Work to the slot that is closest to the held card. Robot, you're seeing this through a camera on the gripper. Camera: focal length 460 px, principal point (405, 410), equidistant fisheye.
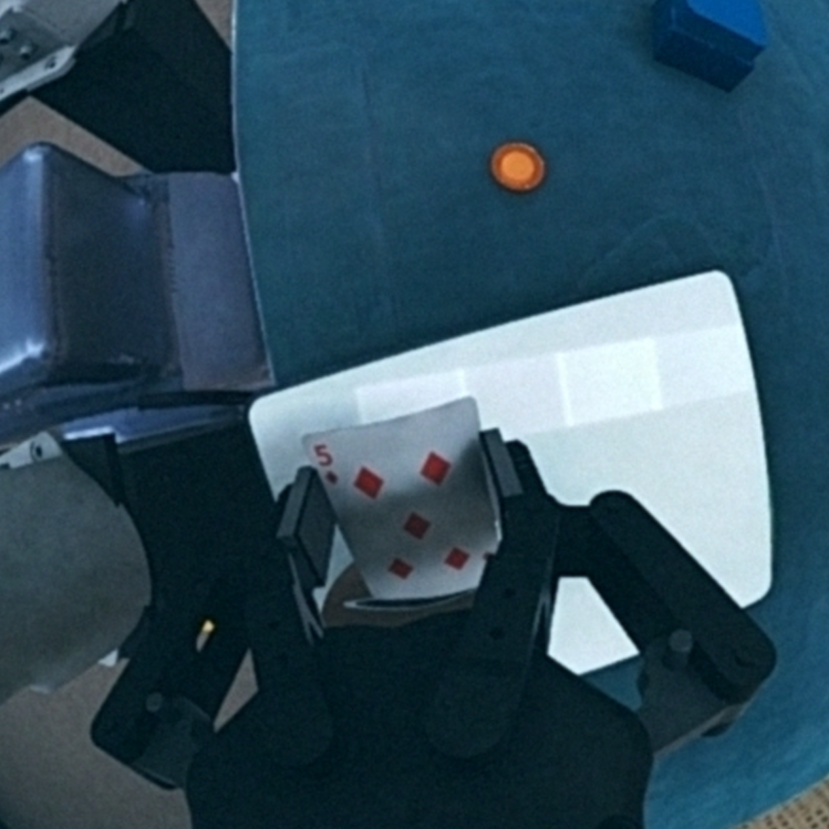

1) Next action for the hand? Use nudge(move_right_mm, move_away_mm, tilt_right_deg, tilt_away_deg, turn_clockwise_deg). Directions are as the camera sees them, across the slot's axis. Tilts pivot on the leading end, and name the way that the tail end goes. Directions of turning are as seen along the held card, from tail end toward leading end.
nudge(-8.3, 6.2, 0, 4, 0)
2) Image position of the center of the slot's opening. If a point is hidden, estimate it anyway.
(420, 599)
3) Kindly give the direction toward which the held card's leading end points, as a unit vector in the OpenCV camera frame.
[0.22, 0.84, 0.49]
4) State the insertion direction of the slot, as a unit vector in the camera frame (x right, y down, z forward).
[0.23, 0.87, 0.43]
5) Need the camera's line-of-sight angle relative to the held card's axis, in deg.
37°
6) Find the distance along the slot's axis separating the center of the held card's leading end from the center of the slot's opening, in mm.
8 mm
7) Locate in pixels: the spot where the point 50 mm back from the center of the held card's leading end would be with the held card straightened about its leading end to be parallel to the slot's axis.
(411, 502)
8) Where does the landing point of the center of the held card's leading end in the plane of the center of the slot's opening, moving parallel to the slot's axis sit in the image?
(441, 604)
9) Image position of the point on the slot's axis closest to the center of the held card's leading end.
(416, 588)
